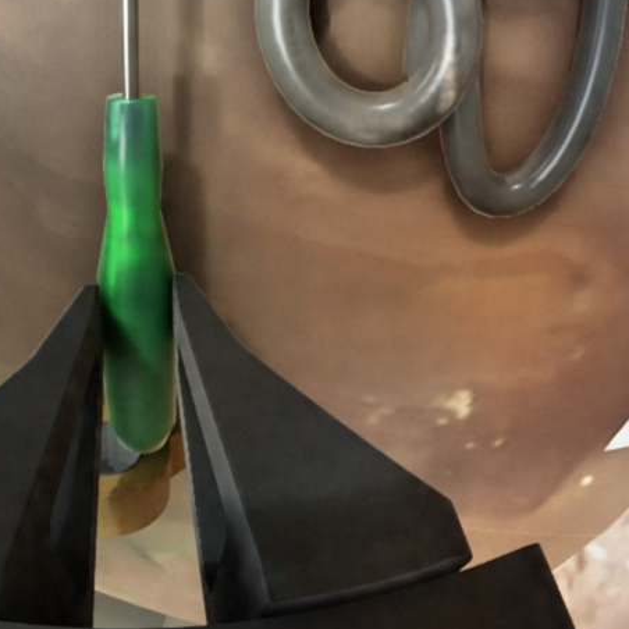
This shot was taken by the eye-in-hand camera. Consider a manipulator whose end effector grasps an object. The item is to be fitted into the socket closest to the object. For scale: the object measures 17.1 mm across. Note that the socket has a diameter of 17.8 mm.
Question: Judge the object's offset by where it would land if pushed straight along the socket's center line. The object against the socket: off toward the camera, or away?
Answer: away

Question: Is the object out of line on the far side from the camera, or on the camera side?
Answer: On the far side from the camera, 2 mm.

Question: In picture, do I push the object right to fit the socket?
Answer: No
